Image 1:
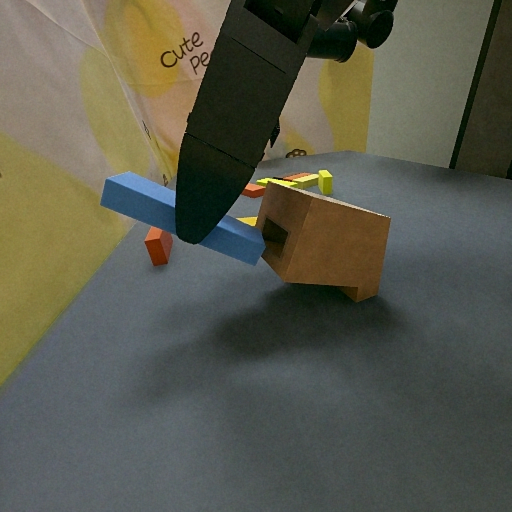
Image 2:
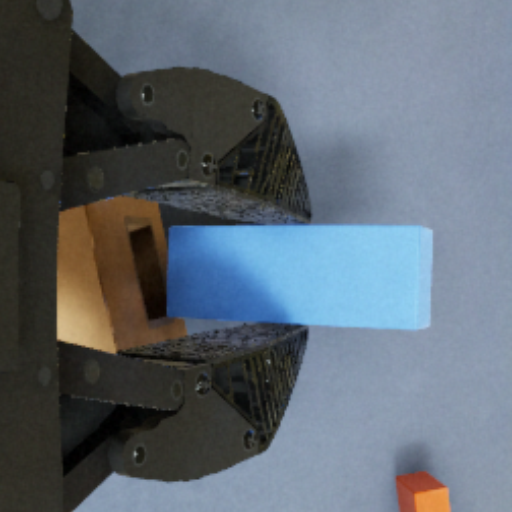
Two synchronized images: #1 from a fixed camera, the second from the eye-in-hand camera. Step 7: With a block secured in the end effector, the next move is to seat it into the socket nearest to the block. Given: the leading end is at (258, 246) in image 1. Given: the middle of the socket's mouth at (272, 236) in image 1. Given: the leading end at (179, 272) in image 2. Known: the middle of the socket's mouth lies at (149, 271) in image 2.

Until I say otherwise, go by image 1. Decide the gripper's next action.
Swing the block's rear end 14 deg toward the bottom of the picture and 10 deg nearer to the camera, pivoting on its leading end. Roll it 5 deg anticlockwise, as seen from its rear end. Move the block 0.0076 m toward the top of the picture and 0.0049 m nearer to the camera. Then guide it straight in.

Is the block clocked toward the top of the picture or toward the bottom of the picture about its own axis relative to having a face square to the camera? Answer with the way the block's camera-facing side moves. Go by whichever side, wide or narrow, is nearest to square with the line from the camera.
down

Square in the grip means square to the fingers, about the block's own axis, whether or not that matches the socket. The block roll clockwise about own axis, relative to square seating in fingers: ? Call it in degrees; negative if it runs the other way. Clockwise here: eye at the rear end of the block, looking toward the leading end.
1
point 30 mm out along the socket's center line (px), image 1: (225, 228)
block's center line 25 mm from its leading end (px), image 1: (220, 230)
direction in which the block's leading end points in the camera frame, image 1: [0.89, 0.36, 0.27]
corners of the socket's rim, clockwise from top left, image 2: (127, 224), (150, 224), (171, 315), (148, 321)
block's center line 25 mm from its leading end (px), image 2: (243, 273)
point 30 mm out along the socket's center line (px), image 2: (232, 246)
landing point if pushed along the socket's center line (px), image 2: (163, 276)
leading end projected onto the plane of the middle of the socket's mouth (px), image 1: (266, 248)

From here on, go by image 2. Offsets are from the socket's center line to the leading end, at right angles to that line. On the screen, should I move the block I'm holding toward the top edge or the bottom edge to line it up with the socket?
top

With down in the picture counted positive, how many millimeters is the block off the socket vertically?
3.0 mm
